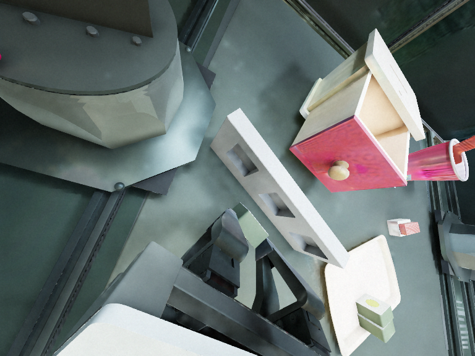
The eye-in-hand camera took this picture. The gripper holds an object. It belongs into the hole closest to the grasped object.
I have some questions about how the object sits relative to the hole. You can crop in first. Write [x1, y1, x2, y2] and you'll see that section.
[220, 170, 330, 280]
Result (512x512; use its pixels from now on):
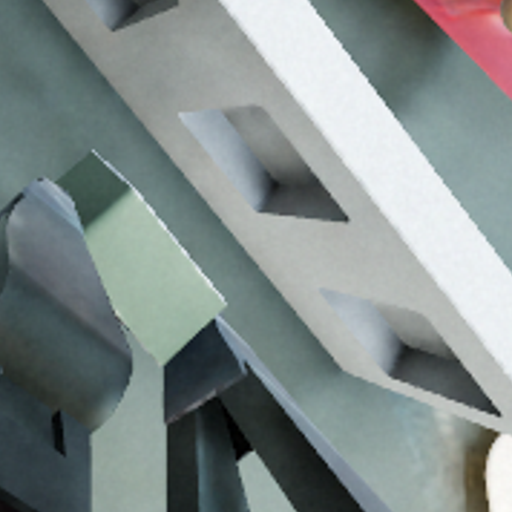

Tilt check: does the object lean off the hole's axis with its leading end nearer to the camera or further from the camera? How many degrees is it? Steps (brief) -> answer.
If it were straight, the object would be seen about 73° from end-on
It's seen about 87° from end-on
Its back end leans 87 - 73 = 14° further from the camera, so its leading end points nearer to the camera
Answer: 14° nearer

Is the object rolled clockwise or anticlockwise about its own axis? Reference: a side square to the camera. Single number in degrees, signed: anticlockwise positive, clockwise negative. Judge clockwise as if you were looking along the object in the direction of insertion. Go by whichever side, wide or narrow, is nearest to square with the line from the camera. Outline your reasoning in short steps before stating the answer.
Across its leading end, its midline runs from (110, 165) to (198, 273)
Square to the camera, that would run from (105, 162) to (207, 283)
So it's rolled about 28° clockwise
Answer: -28

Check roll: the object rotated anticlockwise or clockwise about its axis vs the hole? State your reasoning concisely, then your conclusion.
Across its leading end, its midline runs from (110, 165) to (198, 273)
Matched to the hole, that would run from (108, 163) to (200, 276)
So it's rolled about 5° clockwise
Answer: clockwise

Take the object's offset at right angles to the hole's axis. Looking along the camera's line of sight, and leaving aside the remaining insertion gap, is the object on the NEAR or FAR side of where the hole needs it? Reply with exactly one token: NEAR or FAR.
NEAR

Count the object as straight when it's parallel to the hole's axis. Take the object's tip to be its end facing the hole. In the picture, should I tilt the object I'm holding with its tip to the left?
Yes

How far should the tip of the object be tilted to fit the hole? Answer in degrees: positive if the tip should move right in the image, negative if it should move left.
-8°

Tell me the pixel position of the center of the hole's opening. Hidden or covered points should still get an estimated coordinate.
(257, 164)

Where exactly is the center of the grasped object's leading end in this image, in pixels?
(155, 220)

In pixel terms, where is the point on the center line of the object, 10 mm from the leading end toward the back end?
(124, 247)

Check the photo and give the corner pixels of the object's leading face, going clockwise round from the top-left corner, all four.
(90, 146), (134, 187), (231, 308), (171, 246)

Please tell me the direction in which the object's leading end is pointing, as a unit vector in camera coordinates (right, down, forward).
[0.76, -0.63, 0.14]

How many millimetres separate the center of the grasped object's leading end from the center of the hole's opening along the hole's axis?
34.7 mm

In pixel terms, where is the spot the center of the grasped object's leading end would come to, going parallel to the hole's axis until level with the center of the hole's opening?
(236, 127)

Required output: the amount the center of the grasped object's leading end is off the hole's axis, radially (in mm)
14.0
